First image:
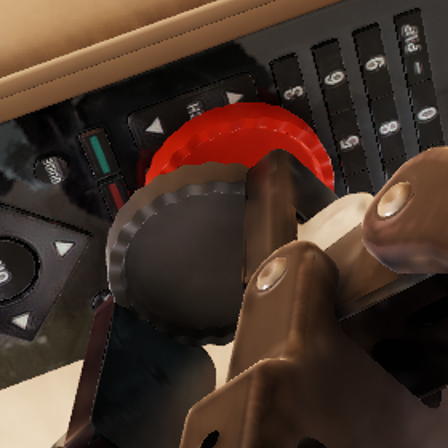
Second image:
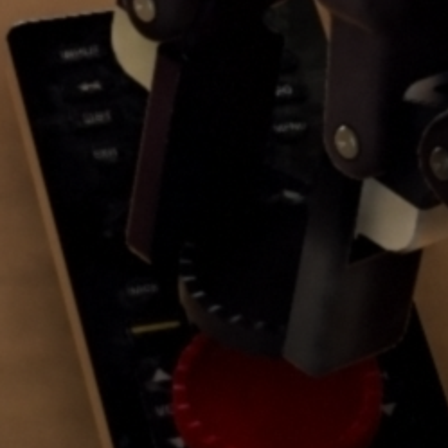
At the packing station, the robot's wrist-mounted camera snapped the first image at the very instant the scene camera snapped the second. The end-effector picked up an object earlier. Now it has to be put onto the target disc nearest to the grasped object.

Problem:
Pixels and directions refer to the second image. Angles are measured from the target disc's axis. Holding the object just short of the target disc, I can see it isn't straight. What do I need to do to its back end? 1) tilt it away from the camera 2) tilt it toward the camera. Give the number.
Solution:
2
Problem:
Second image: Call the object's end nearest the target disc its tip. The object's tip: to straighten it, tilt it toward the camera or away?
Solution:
Away, by 6.9°.
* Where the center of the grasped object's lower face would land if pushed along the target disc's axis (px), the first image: (192, 206)
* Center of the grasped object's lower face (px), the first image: (208, 245)
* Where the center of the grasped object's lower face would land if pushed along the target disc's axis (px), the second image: (283, 340)
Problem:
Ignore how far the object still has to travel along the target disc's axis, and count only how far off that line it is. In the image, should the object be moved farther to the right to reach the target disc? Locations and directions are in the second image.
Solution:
No
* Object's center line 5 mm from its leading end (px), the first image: (211, 264)
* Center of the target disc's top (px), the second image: (277, 383)
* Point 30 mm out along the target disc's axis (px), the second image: (281, 253)
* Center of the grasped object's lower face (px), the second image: (284, 292)
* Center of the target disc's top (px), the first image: (244, 201)
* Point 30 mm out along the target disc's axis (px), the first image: (295, 311)
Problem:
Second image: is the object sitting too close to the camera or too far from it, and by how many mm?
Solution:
too far from the camera, 9.1 mm
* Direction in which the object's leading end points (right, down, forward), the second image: [-0.03, 0.73, 0.68]
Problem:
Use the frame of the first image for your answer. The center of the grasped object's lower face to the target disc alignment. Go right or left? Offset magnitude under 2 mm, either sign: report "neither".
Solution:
Right
